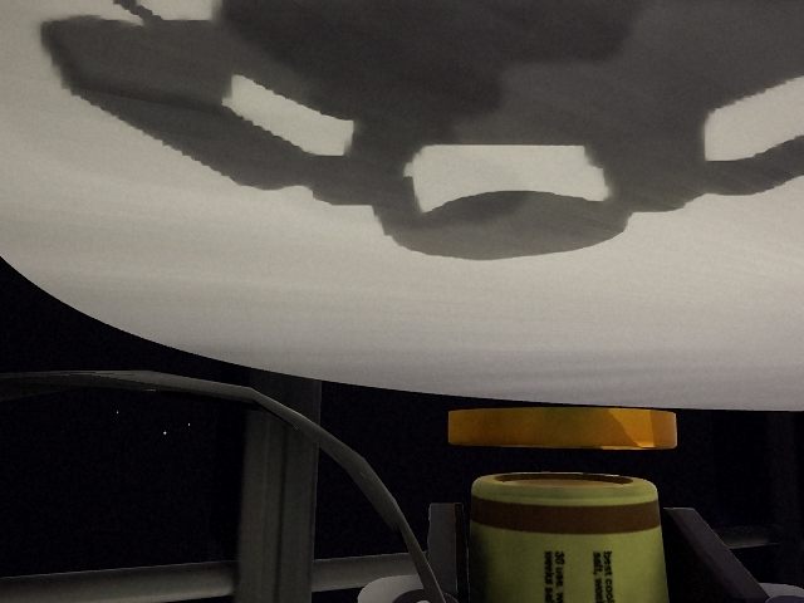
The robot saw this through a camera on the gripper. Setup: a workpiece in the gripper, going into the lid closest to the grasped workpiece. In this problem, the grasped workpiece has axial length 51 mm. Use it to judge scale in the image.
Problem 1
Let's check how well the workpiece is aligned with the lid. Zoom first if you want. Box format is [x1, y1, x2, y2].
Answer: [260, 203, 660, 603]
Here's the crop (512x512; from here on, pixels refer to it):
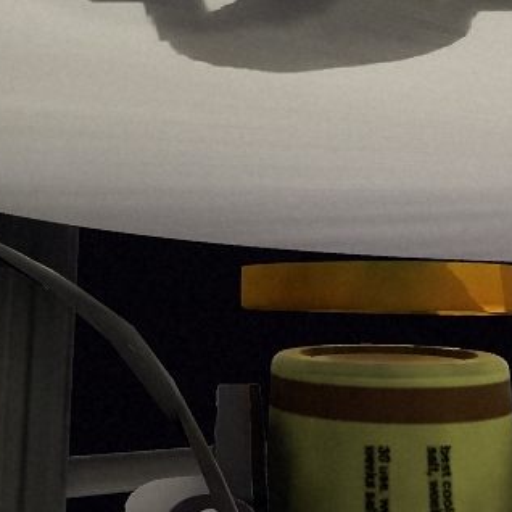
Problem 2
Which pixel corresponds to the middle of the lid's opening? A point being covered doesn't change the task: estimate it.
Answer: (383, 311)
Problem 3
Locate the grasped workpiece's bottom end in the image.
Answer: (386, 352)
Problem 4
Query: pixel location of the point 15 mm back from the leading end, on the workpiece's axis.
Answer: (389, 448)
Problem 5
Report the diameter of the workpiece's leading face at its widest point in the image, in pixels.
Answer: 235
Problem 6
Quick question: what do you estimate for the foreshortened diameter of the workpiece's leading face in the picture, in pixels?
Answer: 22
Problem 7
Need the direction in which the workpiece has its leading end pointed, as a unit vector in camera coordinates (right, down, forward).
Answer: [0.00, -0.99, 0.14]
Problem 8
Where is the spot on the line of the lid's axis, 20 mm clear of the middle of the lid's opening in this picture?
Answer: (385, 428)
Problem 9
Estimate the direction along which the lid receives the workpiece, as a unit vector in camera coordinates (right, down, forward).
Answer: [0.03, -0.98, 0.20]
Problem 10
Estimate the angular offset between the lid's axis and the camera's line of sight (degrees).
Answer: 89
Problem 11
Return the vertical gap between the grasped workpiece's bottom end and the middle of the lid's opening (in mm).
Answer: 6.9
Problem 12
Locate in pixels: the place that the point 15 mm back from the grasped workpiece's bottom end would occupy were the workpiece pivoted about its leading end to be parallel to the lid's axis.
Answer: (388, 449)
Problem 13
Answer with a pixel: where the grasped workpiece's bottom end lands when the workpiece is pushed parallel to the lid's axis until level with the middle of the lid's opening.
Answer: (386, 309)
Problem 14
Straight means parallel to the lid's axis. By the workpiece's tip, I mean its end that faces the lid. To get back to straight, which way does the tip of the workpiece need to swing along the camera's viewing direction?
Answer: Away from the camera
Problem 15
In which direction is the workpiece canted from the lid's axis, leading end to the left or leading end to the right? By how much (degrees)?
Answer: 1° left
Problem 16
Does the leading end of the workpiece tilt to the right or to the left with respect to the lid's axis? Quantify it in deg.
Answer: 1° left
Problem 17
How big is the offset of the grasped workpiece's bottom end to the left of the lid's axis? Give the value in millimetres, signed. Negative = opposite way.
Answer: -0.4
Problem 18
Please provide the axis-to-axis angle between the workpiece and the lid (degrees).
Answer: 4
